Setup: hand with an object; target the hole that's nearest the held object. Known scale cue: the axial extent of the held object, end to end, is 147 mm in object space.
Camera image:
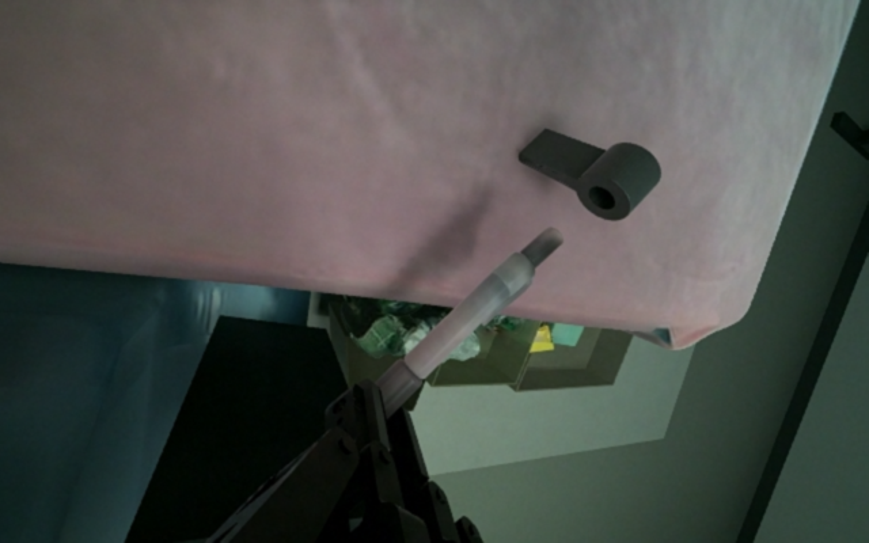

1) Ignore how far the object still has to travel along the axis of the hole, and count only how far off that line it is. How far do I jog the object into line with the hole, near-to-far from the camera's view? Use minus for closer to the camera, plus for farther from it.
+3.7 mm
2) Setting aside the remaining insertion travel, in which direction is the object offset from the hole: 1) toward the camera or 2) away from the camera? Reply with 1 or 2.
1
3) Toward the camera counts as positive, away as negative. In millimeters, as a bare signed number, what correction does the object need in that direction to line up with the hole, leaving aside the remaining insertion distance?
-3.7
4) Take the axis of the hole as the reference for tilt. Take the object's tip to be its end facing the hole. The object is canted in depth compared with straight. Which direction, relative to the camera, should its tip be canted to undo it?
Away from the camera
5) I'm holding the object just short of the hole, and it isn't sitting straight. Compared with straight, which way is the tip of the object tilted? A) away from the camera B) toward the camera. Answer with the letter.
B
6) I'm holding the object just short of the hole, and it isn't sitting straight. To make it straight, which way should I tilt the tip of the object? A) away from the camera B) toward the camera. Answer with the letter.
A
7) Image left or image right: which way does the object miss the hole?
Image left
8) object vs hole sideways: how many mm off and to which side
3.7 mm, left
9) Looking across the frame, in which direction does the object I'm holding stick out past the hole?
To the left.
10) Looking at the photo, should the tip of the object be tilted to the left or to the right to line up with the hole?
To the left.
